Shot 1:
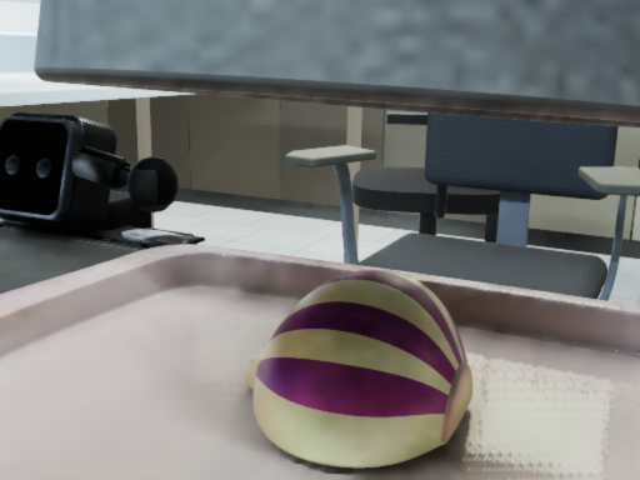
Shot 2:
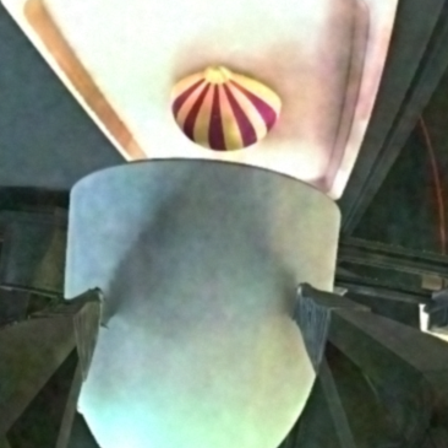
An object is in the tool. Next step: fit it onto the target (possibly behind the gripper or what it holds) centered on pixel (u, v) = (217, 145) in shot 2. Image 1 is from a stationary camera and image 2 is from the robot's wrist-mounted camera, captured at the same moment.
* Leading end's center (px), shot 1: (370, 109)
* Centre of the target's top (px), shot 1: (372, 278)
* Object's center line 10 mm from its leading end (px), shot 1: (374, 57)
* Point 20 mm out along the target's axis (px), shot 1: (376, 183)
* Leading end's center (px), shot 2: (205, 210)
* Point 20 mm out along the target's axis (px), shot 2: (210, 182)
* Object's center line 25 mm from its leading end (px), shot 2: (200, 262)
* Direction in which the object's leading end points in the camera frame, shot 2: [0.09, -0.99, 0.09]
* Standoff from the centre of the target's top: 34.9 mm
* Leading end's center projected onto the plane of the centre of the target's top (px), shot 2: (217, 144)
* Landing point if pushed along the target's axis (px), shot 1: (364, 276)

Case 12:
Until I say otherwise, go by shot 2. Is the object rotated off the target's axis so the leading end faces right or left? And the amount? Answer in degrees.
5.1° left

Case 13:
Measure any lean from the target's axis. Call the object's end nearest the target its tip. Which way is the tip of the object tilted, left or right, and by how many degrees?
Left, 5.1 degrees

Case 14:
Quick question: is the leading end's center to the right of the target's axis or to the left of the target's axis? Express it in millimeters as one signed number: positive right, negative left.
-0.4

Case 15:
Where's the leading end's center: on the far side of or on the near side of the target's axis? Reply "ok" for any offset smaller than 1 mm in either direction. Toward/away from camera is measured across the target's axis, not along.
Near side

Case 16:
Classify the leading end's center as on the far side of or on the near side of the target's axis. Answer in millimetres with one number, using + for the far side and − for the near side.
-1.8

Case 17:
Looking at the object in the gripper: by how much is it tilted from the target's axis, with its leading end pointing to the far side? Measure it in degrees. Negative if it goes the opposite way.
0.4

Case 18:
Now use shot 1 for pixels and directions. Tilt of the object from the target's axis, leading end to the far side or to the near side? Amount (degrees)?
4.5° to the near side

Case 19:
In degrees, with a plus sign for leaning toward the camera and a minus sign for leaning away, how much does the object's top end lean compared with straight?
-4.5°
